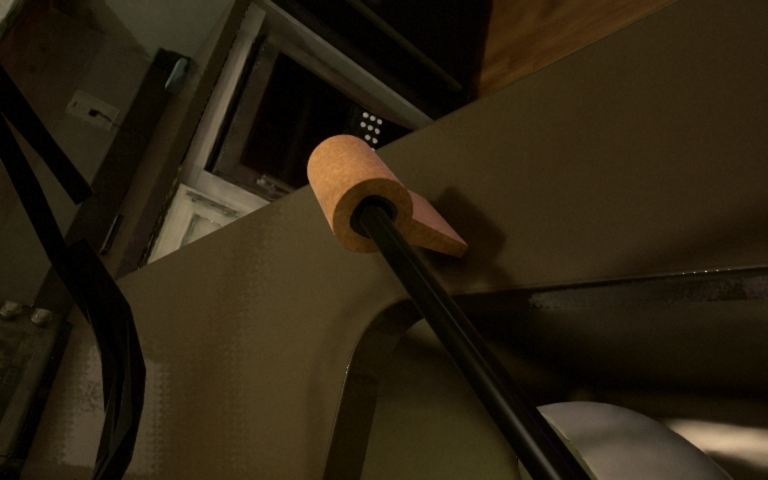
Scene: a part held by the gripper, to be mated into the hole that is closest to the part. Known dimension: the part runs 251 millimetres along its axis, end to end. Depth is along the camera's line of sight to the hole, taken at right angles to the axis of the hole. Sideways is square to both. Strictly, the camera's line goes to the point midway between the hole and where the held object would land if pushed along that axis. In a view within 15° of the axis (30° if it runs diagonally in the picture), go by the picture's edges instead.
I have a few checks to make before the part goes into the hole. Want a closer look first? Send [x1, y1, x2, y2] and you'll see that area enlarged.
[300, 170, 400, 270]
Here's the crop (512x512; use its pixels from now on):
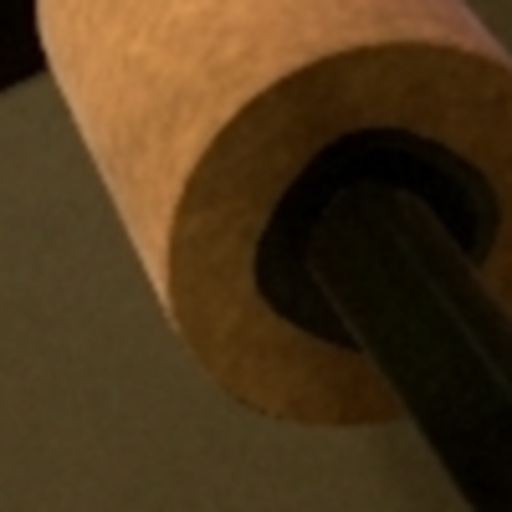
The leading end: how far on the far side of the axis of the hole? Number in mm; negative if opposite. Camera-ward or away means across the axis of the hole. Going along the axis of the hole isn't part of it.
-3.6
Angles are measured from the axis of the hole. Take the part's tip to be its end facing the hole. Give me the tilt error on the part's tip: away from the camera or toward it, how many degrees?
Toward the camera, 2°
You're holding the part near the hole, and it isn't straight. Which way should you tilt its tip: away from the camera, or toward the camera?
away
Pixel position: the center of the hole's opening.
(378, 242)
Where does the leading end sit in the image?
(363, 230)
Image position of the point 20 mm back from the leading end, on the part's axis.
(483, 396)
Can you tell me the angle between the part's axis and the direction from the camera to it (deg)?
35°
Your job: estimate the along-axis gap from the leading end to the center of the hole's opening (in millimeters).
3.4 mm
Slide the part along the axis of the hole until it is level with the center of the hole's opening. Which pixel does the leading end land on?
(347, 206)
